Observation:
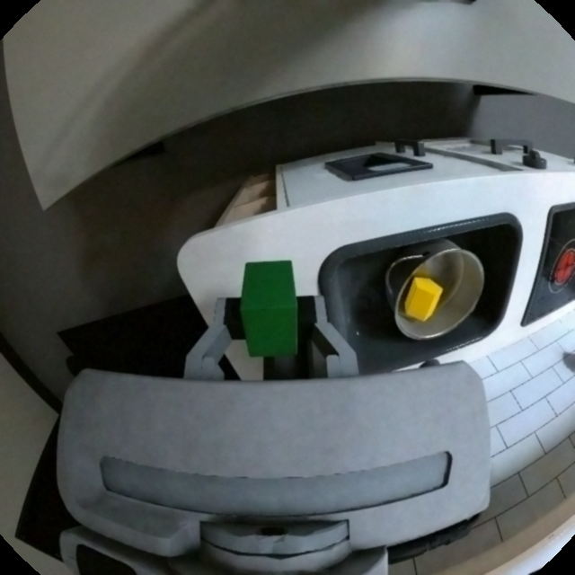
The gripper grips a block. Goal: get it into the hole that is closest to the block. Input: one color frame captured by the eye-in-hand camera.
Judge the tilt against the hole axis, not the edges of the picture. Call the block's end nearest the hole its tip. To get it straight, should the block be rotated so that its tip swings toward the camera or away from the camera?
Away from the camera
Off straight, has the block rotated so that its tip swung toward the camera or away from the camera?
Toward the camera
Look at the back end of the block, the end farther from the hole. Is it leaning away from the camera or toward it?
Away
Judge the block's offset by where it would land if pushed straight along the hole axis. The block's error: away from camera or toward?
Toward the camera.
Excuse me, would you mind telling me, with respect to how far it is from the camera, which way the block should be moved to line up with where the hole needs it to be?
Farther from the camera
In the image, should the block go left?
No
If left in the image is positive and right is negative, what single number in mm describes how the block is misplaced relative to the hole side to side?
+16 mm
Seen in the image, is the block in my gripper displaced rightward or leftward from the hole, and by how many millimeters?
Leftward, 16 mm
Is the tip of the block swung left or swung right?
It's swung right.
